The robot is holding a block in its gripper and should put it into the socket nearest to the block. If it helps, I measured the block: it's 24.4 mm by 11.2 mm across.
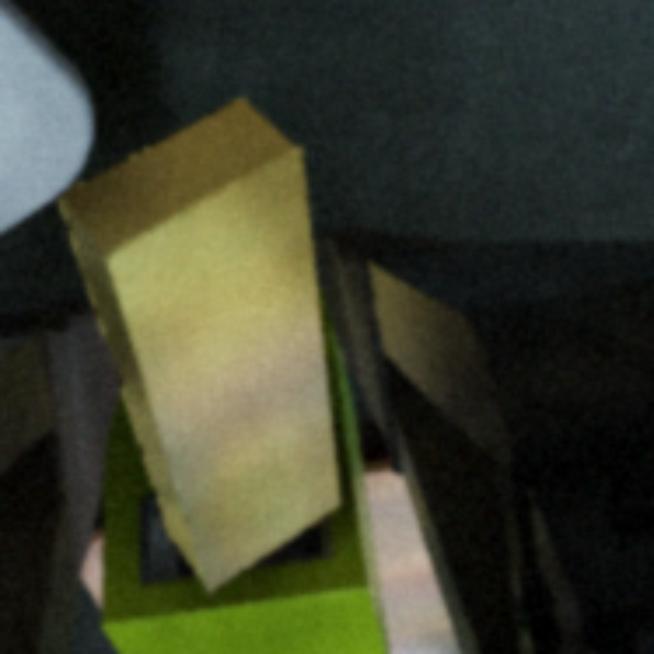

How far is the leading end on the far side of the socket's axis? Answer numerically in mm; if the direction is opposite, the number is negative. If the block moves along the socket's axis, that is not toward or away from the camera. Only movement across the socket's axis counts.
-3.0

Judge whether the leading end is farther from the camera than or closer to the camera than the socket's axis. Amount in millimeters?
3.0 mm closer

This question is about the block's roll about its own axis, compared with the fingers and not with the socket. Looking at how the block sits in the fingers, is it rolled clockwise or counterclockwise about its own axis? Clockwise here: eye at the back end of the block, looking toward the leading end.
counterclockwise

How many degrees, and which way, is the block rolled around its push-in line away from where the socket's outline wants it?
30.1° counterclockwise.

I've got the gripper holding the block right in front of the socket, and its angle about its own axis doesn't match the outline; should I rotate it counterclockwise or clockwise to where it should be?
Rotate it 30.1° clockwise.

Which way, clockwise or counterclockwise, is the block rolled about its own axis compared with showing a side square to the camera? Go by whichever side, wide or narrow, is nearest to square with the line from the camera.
counterclockwise

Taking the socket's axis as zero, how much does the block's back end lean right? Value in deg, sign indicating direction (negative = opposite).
4.6

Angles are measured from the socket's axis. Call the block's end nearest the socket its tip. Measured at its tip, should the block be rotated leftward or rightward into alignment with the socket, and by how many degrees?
Rightward, 4.6°

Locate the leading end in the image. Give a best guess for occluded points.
(256, 523)

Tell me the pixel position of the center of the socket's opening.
(233, 526)

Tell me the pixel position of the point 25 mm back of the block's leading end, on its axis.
(236, 434)

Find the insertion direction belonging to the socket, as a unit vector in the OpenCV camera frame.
[0.20, 0.63, 0.75]

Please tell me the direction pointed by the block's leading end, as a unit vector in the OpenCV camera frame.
[0.13, 0.66, 0.74]

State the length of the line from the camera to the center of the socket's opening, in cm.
19.5 cm

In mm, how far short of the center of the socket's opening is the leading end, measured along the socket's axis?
3.4 mm

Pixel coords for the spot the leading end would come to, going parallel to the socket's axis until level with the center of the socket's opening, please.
(260, 533)
